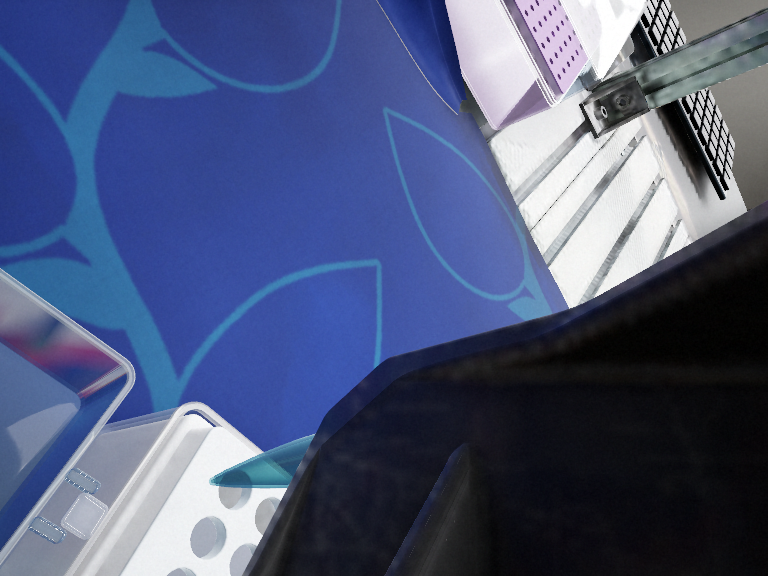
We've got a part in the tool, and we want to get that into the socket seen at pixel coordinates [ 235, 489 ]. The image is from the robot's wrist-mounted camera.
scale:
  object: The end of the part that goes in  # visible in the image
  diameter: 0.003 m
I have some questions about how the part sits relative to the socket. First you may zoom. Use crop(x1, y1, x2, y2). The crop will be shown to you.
crop(60, 246, 390, 576)
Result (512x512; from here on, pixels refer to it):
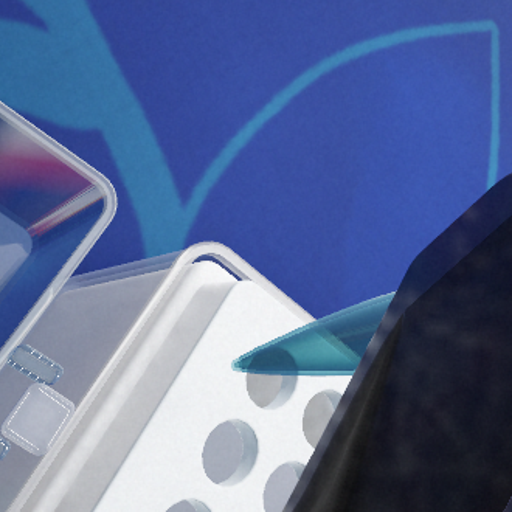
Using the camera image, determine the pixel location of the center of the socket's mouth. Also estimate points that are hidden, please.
x=272, y=378
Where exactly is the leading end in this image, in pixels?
x=236, y=365
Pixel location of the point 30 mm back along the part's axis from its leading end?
x=334, y=345
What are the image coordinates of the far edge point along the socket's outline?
x=297, y=378
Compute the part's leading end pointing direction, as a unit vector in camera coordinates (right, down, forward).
[-0.53, 0.30, 0.79]
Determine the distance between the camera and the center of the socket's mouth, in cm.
14.3 cm
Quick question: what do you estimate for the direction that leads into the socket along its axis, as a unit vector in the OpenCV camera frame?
[-0.71, 0.21, 0.67]
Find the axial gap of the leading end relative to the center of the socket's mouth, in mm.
6.6 mm
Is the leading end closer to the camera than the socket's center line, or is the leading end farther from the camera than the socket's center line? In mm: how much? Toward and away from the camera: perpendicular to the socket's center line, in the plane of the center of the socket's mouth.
closer, 9.4 mm
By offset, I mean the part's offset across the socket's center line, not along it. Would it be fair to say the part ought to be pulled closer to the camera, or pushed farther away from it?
pushed
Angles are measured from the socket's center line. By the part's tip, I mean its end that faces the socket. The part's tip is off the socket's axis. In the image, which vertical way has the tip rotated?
Down
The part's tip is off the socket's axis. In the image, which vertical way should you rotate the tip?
Up
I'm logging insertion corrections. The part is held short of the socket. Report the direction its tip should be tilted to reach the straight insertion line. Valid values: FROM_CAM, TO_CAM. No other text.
TO_CAM
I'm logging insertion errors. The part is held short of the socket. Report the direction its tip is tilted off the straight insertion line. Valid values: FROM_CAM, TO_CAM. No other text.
FROM_CAM
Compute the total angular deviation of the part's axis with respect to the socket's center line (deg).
13 degrees
